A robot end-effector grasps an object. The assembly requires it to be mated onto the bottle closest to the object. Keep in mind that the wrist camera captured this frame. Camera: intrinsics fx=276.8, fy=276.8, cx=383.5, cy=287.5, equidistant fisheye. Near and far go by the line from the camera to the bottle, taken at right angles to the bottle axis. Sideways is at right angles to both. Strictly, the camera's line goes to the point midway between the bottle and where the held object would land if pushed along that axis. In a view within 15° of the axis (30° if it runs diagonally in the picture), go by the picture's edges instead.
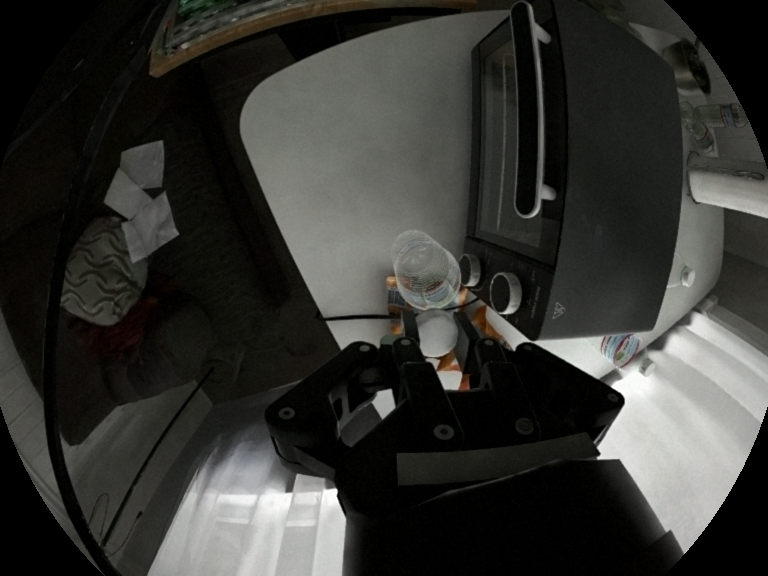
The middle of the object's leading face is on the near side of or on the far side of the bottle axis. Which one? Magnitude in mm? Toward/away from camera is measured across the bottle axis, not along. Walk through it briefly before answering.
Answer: Leading end at (433, 328), bottle at (436, 290)
Gap along the axis ≈ 69.0 mm
Pushed straight on, it lands at (417, 290)
Its miss has a component of 8.5 px to the near side
Scale that way ≈ 1.12 px/mm
Offset = 8.5 / 1.12 = 7.6 mm
Answer: near side, 7.6 mm
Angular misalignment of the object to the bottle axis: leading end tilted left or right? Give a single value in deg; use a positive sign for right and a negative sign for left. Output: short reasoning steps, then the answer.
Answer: Leading end at (433, 328)
10 mm back along its center line: (435, 337)
If it were straight, that would be at (436, 337)
The difference has a component of 0.4 px left
At about 1.77 px/mm, that's 0.4 / 1.77 = 0.2 mm
Its back end leans asin(0.2 / 10) = 1° that way, so its leading end points right
Answer: 1
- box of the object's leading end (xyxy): [410, 308, 455, 348]
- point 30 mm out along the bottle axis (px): (444, 304)
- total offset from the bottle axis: 15.8 mm
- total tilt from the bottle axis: 1°
